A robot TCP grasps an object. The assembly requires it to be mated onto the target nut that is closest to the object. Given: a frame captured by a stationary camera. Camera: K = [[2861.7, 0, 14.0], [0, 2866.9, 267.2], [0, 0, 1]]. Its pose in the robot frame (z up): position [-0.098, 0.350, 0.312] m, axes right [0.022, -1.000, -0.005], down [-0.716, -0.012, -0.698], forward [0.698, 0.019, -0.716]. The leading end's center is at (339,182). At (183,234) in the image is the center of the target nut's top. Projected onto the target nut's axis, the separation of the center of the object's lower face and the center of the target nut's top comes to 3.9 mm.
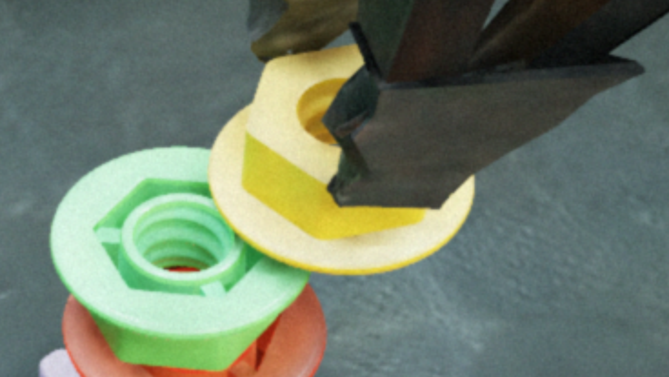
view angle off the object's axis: 46°
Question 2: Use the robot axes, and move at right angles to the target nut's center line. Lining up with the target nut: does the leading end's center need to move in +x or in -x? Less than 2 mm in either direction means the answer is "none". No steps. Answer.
-x
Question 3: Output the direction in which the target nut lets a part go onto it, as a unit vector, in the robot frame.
[0.00, 0.00, -1.00]
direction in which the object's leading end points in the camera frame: [0.01, 0.69, 0.72]
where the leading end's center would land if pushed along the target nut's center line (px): (337,204)
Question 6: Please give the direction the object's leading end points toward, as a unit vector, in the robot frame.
[0.01, 0.00, -1.00]
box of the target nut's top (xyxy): [50, 143, 316, 331]
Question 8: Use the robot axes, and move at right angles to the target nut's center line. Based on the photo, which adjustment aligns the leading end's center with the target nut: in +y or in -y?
+y
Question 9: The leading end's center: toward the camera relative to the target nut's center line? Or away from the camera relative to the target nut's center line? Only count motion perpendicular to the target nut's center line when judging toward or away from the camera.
away
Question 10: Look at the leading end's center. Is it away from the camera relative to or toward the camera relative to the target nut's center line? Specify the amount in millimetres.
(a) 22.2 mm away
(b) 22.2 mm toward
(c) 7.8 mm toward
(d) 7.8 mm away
d
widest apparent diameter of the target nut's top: 266 px
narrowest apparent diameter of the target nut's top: 187 px
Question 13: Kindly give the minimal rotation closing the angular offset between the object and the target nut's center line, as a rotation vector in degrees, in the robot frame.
[0, 1, 0]
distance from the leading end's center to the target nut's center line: 21.2 mm
